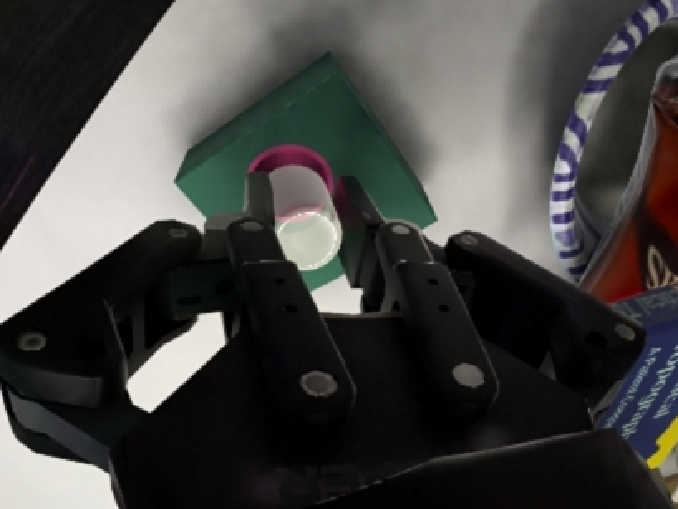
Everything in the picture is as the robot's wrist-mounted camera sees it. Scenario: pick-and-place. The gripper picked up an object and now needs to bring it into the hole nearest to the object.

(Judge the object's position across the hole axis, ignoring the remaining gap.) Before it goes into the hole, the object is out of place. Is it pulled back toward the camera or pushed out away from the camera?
Pushed out
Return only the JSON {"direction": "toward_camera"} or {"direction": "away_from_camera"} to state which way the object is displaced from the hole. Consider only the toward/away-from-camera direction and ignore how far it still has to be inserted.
{"direction": "away_from_camera"}
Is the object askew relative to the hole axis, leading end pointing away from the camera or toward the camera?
Away
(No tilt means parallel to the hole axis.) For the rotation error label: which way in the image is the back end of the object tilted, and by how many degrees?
Right, 7.7°
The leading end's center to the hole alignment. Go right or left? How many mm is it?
Left, 1.0 mm
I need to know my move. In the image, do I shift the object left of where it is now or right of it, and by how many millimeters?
Left of it, 1.0 mm
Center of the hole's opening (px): (289, 185)
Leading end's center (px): (291, 200)
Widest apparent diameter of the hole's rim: 77 px
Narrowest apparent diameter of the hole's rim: 67 px
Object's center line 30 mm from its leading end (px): (304, 232)
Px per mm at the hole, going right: 2.7
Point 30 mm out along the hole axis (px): (288, 230)
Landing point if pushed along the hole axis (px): (291, 194)
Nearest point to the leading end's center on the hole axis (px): (289, 190)
